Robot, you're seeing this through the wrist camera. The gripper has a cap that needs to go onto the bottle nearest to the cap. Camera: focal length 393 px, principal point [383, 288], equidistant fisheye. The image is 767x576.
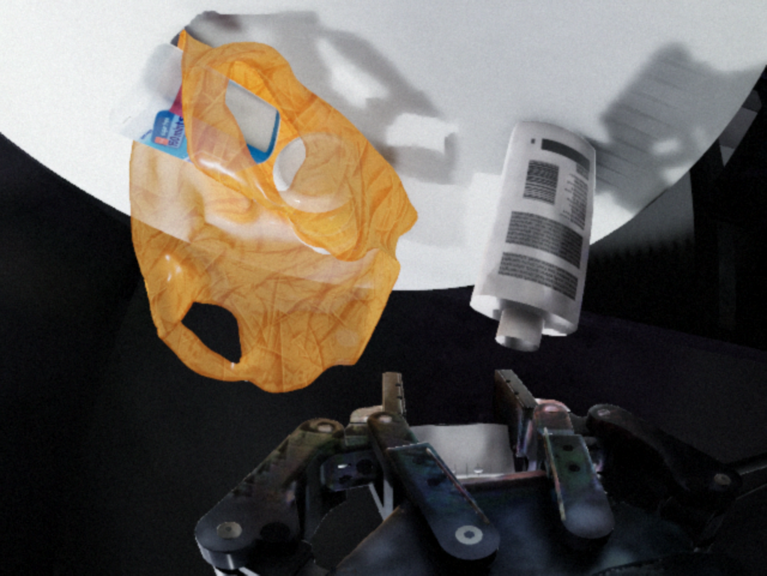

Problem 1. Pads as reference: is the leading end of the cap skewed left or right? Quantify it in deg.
Right, 1°

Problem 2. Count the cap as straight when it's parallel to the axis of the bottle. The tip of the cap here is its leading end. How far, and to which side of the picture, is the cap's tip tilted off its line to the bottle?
21° to the left

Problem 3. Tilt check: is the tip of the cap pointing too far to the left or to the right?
left

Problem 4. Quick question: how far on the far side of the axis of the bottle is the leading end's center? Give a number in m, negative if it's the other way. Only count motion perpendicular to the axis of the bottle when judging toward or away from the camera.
+0.0069

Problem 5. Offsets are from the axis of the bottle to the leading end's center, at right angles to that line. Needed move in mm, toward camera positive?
6.9 mm

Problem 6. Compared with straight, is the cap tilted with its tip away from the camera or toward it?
It's tilted with its tip away from the camera.

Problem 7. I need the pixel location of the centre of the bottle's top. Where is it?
[517, 344]

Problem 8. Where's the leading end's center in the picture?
[452, 433]

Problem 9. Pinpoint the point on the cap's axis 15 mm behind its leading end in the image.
[454, 469]

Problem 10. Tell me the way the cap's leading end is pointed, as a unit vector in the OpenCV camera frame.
[0.01, -0.80, 0.59]

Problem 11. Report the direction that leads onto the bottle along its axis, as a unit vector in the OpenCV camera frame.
[0.32, -0.90, 0.30]

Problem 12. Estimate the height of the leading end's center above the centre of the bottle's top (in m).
0.0407 m

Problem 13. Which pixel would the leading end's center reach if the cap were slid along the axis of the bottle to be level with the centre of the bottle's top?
[480, 339]

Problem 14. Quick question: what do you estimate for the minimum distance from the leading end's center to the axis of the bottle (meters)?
0.0166 m
